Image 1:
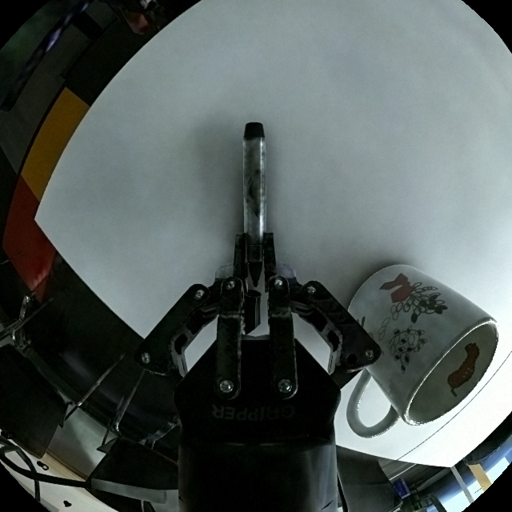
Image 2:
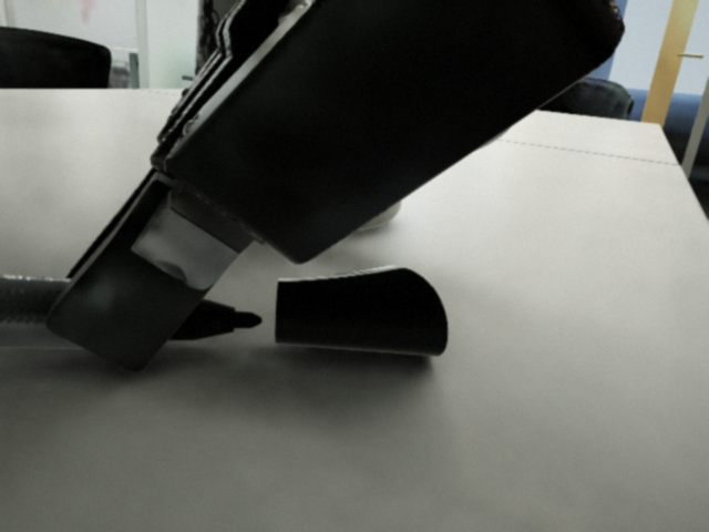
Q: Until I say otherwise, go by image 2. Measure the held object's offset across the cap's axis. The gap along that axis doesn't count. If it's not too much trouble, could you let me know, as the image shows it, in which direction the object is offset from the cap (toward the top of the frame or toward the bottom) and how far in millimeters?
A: Toward the bottom of the frame, 2 mm
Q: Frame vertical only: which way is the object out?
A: Toward the bottom
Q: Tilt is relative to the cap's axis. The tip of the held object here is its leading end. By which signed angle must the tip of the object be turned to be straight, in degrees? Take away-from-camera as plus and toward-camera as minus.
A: -13°
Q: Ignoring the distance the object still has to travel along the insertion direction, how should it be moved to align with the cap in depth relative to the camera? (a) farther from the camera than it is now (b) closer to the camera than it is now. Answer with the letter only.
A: b
